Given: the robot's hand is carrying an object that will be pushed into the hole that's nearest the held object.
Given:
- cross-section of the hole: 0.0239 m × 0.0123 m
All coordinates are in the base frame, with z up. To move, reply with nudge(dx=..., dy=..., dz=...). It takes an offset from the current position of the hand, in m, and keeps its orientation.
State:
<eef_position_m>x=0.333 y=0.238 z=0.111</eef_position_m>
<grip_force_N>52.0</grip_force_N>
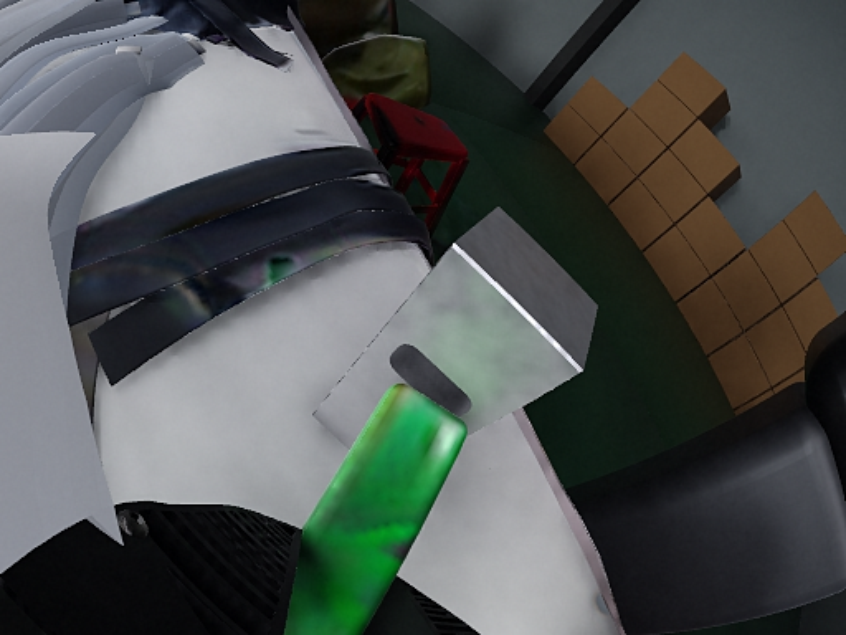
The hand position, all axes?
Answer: x=0.333 y=0.238 z=0.111

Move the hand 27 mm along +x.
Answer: nudge(dx=0.027, dy=0.000, dz=0.000)
